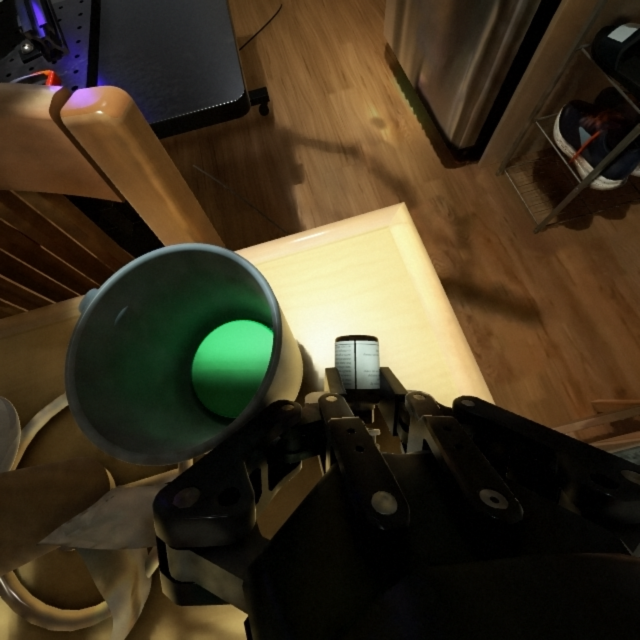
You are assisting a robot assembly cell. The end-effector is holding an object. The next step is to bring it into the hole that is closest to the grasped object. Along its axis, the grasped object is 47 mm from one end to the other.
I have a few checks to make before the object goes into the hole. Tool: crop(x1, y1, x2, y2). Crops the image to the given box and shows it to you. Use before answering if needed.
crop(300, 320, 450, 470)
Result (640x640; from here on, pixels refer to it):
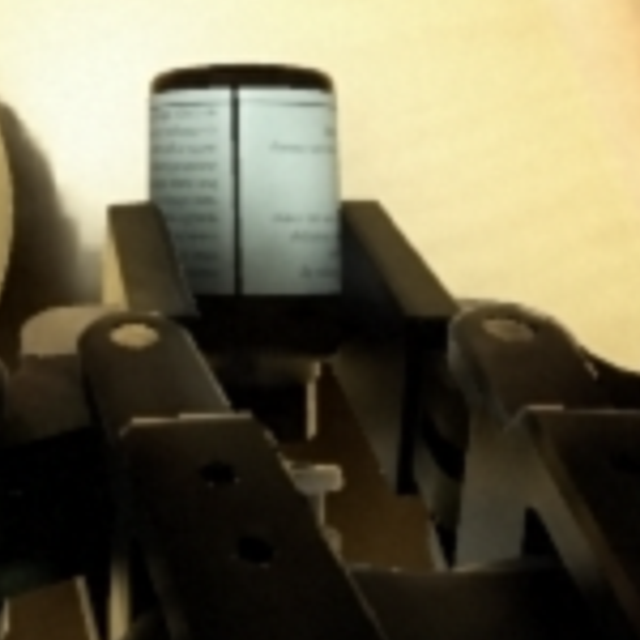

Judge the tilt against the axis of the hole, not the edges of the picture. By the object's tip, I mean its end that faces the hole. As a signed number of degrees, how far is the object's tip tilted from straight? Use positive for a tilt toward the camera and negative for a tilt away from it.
-8.1°

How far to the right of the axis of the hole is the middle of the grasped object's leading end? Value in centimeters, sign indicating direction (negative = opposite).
0.00
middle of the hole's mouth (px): (247, 466)
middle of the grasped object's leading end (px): (247, 432)
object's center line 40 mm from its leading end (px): (241, 125)
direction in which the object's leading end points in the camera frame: [0.00, 0.98, -0.18]
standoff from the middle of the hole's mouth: 0.45 cm
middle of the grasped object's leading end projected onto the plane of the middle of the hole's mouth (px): (248, 468)
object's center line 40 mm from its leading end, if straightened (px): (238, 131)
